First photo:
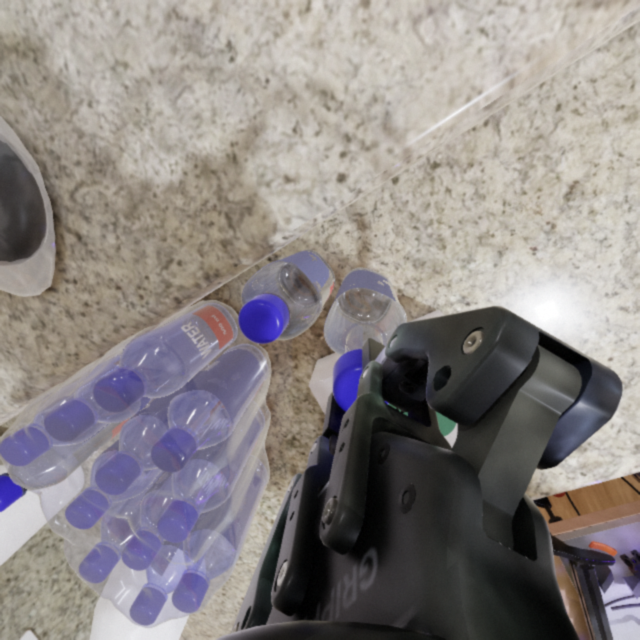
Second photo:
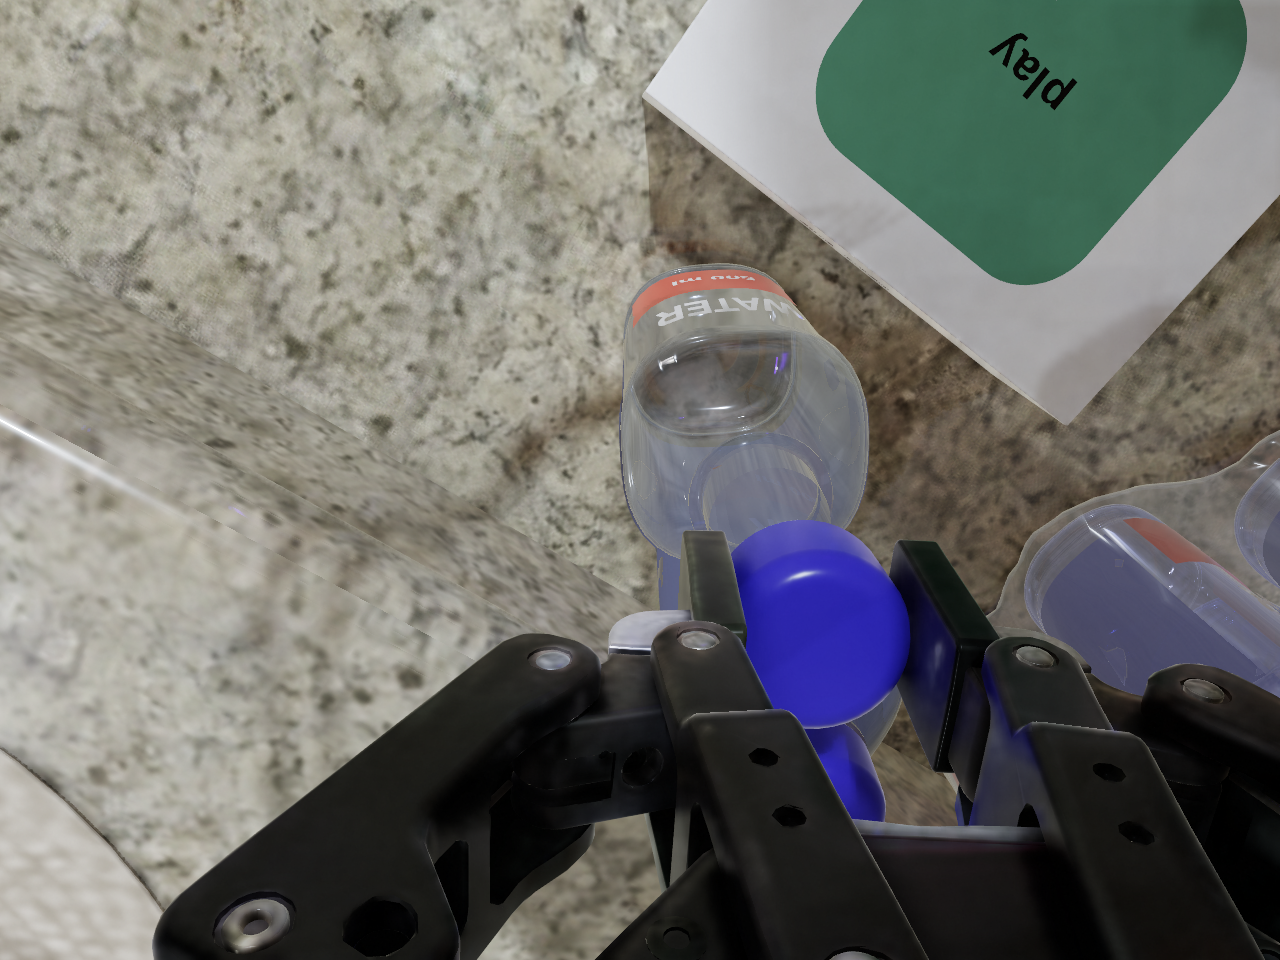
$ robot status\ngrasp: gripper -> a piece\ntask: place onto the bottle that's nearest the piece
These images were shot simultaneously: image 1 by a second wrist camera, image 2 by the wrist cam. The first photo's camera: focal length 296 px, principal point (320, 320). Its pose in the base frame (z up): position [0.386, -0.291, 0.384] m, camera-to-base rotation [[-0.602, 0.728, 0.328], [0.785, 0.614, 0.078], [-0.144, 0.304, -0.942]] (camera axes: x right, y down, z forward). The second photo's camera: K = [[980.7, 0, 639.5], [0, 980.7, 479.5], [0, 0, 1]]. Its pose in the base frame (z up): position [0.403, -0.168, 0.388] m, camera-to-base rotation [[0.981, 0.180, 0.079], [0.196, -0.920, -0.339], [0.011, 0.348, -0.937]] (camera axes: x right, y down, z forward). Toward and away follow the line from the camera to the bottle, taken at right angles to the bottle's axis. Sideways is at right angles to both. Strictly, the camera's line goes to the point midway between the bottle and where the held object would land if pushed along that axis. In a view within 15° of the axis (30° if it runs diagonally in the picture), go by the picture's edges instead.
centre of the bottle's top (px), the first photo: (364, 351)
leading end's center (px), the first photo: (360, 373)
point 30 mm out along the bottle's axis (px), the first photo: (363, 372)
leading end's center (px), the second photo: (799, 603)
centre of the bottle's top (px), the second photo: (769, 526)
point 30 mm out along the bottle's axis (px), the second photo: (792, 592)
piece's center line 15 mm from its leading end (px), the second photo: (814, 637)
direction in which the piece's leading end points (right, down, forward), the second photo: [-0.01, -0.25, 0.97]
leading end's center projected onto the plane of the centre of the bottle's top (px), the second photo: (774, 532)
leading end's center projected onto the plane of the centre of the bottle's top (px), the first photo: (361, 351)
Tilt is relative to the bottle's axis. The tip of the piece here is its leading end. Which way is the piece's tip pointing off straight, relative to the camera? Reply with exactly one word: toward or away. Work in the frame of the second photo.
away
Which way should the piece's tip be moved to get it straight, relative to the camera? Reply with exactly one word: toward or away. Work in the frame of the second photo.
toward
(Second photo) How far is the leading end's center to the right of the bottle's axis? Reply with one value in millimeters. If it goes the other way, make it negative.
+0.5
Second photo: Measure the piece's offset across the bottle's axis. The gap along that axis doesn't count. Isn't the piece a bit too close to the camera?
No
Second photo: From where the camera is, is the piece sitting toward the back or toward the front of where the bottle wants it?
back
